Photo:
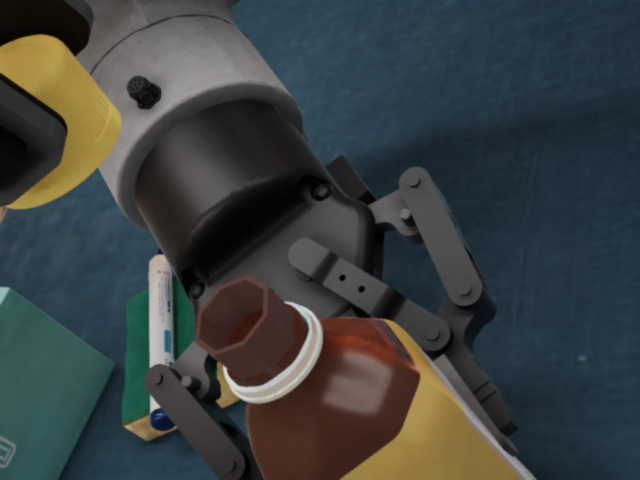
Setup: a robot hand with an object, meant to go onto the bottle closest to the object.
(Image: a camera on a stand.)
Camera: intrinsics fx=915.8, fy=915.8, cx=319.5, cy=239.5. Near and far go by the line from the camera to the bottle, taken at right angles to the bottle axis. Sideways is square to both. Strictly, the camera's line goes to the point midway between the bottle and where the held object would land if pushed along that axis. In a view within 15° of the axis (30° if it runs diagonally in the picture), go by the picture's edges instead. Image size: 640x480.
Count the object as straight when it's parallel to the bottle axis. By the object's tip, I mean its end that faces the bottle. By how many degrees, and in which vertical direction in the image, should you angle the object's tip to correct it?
5° up
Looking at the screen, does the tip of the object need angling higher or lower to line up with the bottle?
Higher
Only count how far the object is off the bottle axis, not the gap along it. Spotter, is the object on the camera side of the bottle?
Yes
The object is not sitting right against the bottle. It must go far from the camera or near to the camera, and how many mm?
Far from the camera, by 12.6 mm.
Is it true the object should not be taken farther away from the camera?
No
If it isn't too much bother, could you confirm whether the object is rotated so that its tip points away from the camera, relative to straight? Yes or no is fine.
Yes
